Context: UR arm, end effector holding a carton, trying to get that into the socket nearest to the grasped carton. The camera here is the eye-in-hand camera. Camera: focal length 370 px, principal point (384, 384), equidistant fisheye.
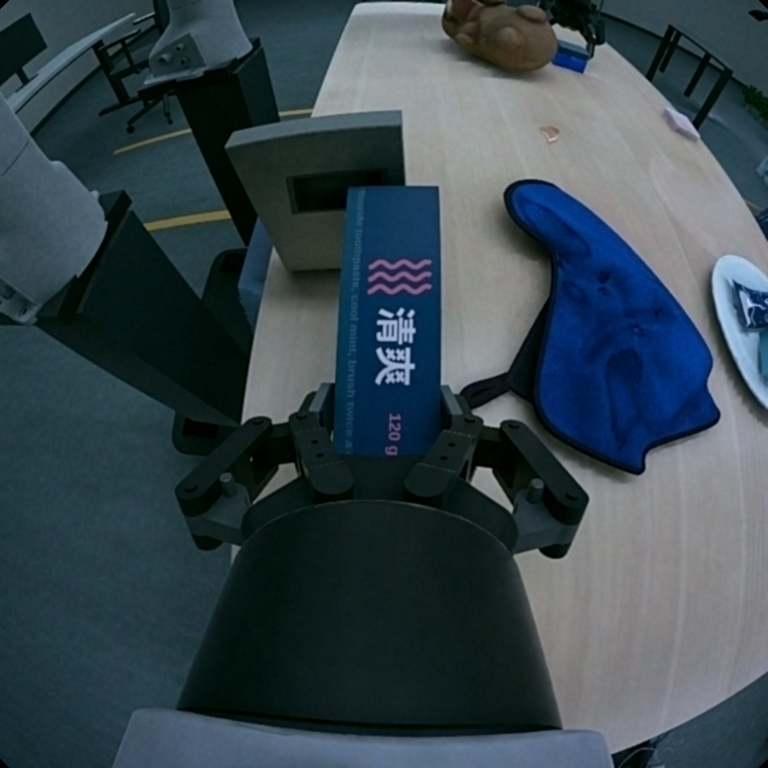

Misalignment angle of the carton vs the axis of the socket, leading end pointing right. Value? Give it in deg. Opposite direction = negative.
-2
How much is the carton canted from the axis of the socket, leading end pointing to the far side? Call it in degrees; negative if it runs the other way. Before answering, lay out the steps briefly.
If it were straight, the carton would be seen about 42° from end-on
It's seen about 56° from end-on
Its back end leans 56 - 42 = 14° to the far side, so its leading end points to the near side
So: -14
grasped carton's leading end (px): (391, 198)
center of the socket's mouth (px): (336, 192)
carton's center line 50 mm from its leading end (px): (388, 272)
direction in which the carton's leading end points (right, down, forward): [0.04, -0.99, 0.10]
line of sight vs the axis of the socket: 42°
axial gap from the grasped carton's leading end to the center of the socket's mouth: 4.5 mm
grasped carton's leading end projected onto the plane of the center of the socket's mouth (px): (391, 193)
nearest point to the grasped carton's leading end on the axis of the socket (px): (335, 196)
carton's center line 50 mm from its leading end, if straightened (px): (387, 261)
